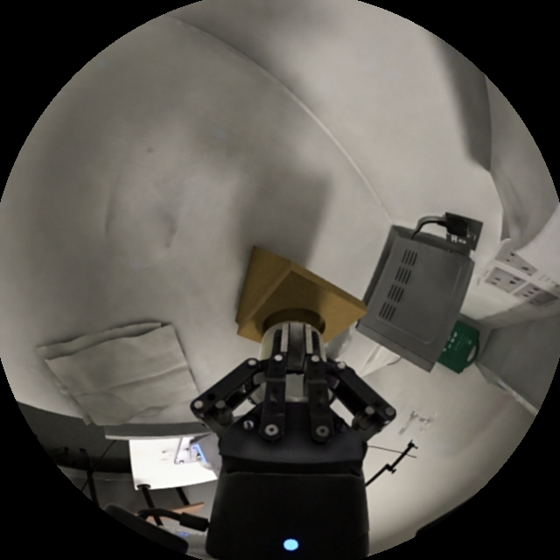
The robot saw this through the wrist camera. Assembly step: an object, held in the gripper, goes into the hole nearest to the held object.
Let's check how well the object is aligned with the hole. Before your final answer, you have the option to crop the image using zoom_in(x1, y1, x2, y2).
zoom_in(210, 290, 370, 450)
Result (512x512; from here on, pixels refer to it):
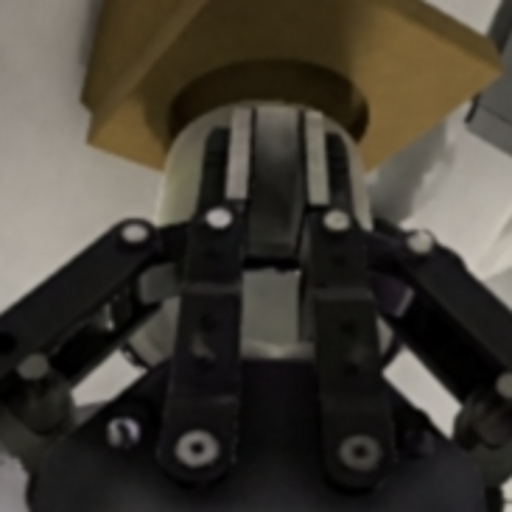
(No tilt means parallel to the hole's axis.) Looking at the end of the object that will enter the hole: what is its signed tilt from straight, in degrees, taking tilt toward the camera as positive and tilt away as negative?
-13.5°
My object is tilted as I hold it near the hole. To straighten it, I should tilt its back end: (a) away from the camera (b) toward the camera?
a
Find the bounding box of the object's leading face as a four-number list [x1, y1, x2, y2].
[171, 98, 358, 232]
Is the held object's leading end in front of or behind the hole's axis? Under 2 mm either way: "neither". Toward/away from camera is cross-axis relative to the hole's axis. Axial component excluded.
Behind
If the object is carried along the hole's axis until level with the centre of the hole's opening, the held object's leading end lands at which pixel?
(264, 152)
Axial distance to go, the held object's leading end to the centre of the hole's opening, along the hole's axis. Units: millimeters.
10 mm
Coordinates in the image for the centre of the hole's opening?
(268, 126)
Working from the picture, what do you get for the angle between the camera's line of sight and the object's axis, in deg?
44.3°
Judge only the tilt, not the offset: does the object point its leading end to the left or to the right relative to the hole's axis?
Right
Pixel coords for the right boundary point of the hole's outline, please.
(369, 121)
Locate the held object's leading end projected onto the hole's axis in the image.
(268, 146)
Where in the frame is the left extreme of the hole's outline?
(167, 128)
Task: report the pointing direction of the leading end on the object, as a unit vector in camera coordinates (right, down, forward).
[0.07, -0.44, 0.89]
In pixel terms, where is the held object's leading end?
(264, 171)
